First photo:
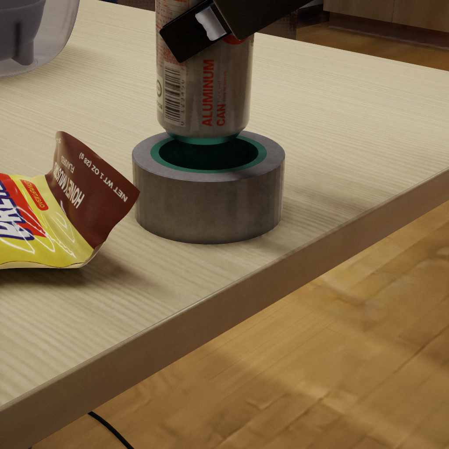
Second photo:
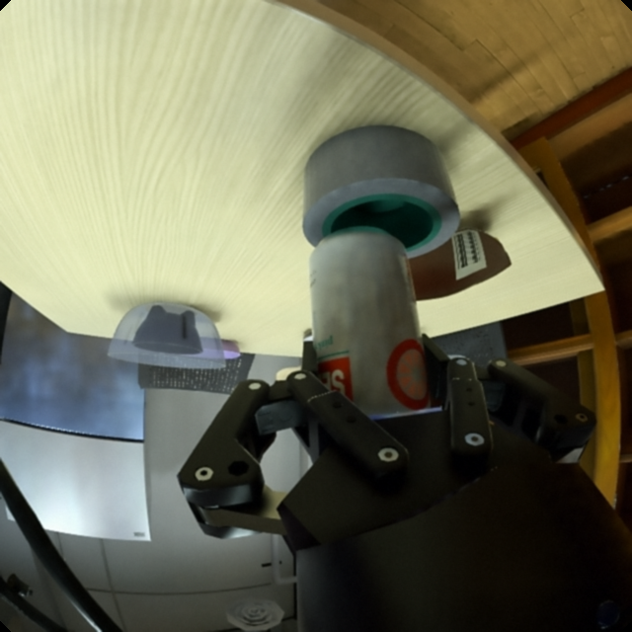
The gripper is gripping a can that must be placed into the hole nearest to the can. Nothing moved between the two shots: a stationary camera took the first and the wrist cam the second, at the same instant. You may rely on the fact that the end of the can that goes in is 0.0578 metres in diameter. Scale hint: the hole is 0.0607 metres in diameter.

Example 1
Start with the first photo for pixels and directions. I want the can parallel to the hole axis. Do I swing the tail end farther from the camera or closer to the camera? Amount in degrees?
4° farther
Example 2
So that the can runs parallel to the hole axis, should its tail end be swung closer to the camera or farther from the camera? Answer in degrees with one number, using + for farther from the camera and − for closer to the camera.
4
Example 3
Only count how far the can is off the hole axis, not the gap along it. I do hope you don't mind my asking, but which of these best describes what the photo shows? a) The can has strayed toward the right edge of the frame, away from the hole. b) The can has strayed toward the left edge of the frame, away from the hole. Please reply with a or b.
b
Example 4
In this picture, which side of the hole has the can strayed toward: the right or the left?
It has strayed toward the left.
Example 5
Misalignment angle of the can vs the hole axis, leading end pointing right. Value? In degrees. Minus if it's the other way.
-1
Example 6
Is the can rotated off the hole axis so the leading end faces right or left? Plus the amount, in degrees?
1° left
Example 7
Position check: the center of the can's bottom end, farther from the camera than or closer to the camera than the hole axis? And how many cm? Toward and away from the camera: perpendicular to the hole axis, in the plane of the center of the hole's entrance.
1.69 cm farther
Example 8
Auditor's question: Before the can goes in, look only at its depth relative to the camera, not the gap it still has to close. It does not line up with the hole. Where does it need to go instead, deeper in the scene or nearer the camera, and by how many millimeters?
Nearer the camera, 16.9 mm
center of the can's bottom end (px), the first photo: (202, 130)
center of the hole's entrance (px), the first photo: (208, 151)
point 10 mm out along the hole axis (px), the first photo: (208, 135)
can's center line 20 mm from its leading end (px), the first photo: (203, 100)
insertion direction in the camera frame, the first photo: [-0.01, 0.90, 0.43]
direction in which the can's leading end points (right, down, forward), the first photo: [-0.04, 0.87, 0.50]
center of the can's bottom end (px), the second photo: (355, 247)
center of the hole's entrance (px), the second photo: (382, 230)
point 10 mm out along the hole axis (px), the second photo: (384, 245)
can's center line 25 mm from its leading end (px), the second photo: (360, 285)
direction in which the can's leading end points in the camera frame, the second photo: [-0.06, -0.95, 0.30]
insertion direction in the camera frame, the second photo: [0.00, -0.97, 0.26]
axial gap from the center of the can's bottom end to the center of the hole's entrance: 0.78 cm
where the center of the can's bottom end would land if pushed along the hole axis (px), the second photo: (354, 236)
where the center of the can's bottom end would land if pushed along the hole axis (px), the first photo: (202, 142)
